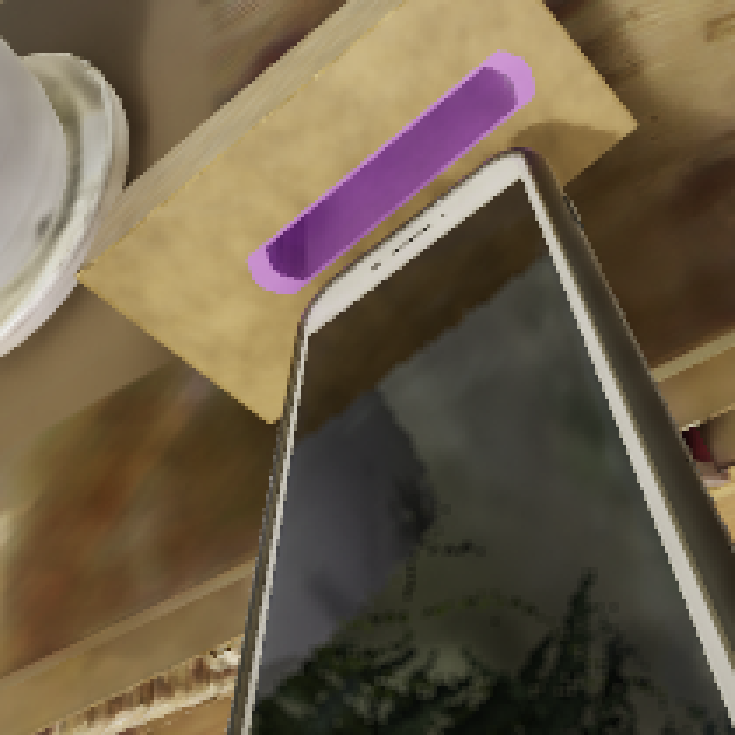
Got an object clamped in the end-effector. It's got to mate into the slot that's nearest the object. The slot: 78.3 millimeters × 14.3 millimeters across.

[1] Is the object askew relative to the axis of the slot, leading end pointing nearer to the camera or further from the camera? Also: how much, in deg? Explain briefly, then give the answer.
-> Leading end at [420, 225]
50 mm back along its center line: [433, 366]
If it were straight, that would be at [455, 365]
The difference has a component of 4.7 px nearer to the camera
At about 4.44 px/mm, that's 4.7 / 4.44 = 1.1 mm
Its back end leans asin(1.1 / 50) = 1° that way, so its leading end points further from the camera
So: further, 1 degree
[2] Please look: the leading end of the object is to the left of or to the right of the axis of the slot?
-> right
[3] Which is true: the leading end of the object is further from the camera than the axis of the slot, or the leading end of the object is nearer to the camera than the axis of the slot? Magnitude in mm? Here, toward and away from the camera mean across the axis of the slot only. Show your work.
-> Leading end at [420, 225], slot at [392, 175]
Gap along the axis ≈ 13.0 mm
Pushed straight in, it lands at [414, 200]
Its miss has a component of 29.2 px further from the camera
Scale that way ≈ 3.45 px/mm
Offset = 29.2 / 3.45 = 8.5 mm
So: further, 8.5 mm
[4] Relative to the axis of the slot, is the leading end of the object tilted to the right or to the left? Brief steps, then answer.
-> Leading end at [420, 225]
50 mm back along its center line: [433, 366]
If it were straight, that would be at [455, 365]
The difference has a component of 21.7 px to the left
At about 5.56 px/mm, that's 21.7 / 5.56 = 3.9 mm
Its back end leans asin(3.9 / 50) = 4° that way, so its leading end points to the right
So: right
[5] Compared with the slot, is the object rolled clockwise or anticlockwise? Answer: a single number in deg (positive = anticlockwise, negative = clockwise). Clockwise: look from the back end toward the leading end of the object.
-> -1
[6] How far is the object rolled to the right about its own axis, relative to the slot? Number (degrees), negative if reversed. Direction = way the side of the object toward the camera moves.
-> 1
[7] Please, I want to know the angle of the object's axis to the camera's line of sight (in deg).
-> 30 degrees
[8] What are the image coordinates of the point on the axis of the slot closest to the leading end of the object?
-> [397, 200]
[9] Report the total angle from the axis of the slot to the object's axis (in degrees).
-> 5 degrees
